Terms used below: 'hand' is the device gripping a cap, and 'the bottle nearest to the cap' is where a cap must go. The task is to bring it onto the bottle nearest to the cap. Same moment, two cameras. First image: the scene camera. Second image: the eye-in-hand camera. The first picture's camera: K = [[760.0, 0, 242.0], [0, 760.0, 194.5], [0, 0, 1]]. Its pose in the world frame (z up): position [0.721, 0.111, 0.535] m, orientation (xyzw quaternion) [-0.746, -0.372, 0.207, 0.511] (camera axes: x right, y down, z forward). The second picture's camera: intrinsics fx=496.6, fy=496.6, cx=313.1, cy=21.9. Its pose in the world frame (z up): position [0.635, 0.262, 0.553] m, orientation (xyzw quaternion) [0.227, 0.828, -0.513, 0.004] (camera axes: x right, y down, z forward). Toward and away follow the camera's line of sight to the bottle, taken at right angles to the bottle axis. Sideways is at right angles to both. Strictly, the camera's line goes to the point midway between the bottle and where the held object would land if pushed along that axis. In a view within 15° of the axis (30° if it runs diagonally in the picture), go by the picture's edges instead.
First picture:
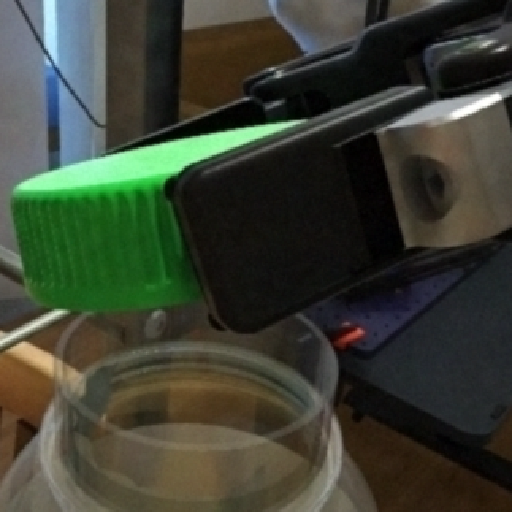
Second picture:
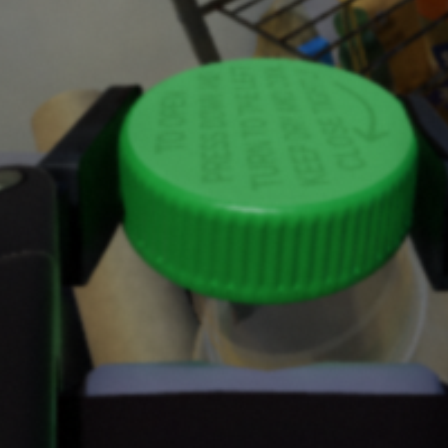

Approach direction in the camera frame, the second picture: [0.24, 0.85, 0.47]
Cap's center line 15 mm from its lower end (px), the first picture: [189, 161]
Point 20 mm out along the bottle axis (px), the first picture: [203, 252]
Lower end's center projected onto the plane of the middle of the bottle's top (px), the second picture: [295, 245]
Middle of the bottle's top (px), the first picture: [198, 351]
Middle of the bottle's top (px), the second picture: [294, 243]
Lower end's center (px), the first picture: [206, 248]
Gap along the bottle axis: 20.4 mm
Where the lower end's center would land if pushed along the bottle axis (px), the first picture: [200, 350]
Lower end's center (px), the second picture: [270, 184]
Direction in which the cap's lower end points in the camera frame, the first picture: [0.19, 0.97, 0.16]
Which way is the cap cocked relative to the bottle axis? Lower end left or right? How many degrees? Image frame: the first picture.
Right, 14.4 degrees
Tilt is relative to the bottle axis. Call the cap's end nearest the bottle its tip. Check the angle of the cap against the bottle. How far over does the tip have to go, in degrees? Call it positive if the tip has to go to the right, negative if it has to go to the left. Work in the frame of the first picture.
-14.4°
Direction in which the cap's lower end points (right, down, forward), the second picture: [-0.07, 0.94, 0.33]
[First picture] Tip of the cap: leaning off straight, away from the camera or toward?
Toward
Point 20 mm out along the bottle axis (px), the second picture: [270, 183]
